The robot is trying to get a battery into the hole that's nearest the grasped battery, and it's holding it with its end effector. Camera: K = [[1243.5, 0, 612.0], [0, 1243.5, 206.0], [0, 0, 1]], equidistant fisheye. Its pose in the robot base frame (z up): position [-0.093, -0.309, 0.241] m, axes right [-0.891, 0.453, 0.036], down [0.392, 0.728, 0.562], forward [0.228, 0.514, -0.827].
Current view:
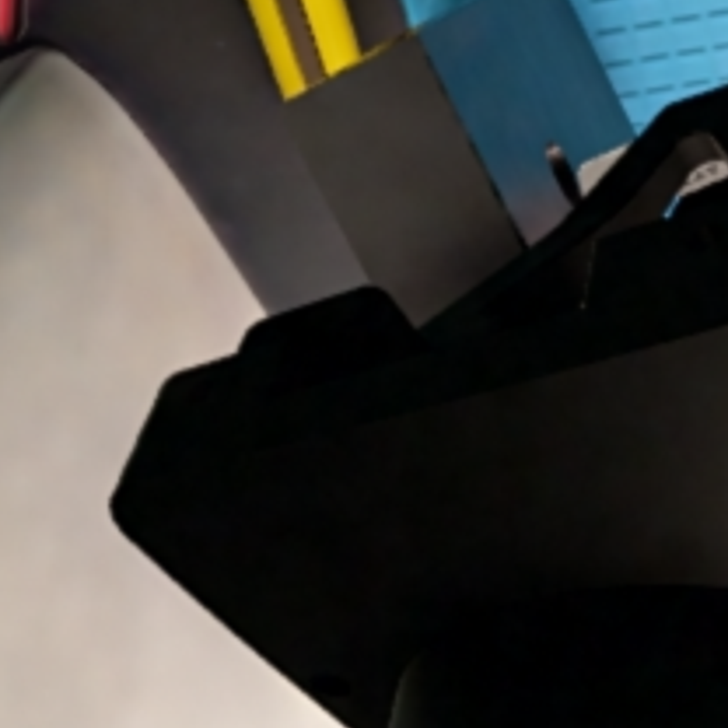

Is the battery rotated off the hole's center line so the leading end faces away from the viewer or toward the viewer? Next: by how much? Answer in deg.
0°
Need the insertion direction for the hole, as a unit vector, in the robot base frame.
[1.00, 0.00, 0.00]
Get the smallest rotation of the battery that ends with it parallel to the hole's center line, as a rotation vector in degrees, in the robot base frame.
[0, 0, 1]
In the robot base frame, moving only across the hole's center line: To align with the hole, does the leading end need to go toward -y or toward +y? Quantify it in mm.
-y, 3.3 mm
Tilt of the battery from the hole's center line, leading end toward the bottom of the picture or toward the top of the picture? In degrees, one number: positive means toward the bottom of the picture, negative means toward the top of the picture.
0
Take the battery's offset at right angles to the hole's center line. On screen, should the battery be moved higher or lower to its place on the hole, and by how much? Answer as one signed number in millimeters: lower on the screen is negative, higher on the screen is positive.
+4.8 mm
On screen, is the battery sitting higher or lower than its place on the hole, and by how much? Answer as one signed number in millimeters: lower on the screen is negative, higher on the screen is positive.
-4.8 mm
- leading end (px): (592, 197)
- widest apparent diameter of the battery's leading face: 67 px
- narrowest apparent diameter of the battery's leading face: 16 px
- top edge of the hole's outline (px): (549, 141)
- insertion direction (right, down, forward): [-0.89, 0.39, 0.23]
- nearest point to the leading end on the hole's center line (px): (581, 167)
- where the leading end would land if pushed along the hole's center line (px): (574, 204)
